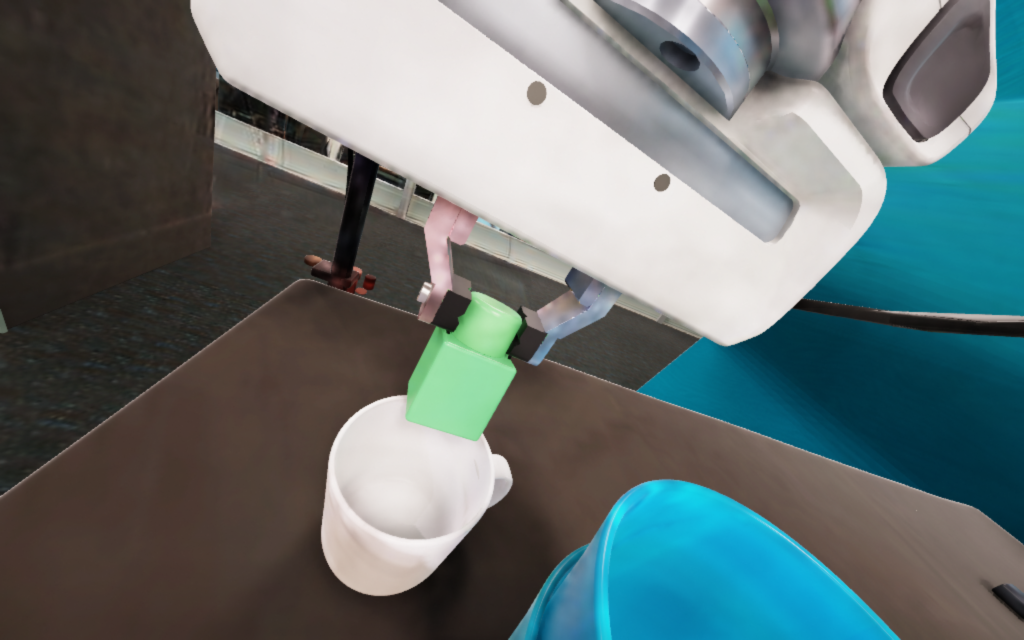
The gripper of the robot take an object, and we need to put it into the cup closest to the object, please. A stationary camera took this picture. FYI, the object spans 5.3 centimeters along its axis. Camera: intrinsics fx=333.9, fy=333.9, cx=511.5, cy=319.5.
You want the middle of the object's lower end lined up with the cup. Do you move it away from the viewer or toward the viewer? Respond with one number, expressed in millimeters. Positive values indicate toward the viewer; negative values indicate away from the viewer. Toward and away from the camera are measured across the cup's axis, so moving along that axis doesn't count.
20.6
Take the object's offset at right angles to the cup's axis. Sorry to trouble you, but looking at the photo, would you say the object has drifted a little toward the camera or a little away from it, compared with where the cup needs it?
away
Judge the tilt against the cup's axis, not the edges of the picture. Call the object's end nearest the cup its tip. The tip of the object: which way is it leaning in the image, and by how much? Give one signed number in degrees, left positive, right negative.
3°
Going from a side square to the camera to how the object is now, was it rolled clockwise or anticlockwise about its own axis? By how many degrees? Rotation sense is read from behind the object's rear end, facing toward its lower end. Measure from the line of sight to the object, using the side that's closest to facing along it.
Anticlockwise, 17 degrees
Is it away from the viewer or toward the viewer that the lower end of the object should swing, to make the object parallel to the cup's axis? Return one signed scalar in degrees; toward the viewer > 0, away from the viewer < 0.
-16
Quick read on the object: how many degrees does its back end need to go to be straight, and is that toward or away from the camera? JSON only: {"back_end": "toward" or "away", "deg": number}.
{"back_end": "toward", "deg": 16}
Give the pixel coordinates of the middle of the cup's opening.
(421, 456)
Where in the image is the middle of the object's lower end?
(440, 410)
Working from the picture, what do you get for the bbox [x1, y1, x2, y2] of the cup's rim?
[335, 399, 491, 539]
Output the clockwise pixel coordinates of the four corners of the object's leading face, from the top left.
(407, 381), (468, 402), (478, 443), (403, 421)
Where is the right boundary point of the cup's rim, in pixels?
(491, 485)
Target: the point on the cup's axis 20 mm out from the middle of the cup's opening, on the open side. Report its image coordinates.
(437, 421)
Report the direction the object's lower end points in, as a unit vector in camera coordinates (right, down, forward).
[-0.47, 0.87, 0.16]
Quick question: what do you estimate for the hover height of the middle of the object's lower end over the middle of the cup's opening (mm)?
5.5 mm
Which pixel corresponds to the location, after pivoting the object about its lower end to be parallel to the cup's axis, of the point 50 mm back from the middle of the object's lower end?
(483, 317)
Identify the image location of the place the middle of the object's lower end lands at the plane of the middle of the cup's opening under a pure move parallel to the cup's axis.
(436, 419)
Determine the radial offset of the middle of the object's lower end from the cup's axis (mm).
20.6 mm
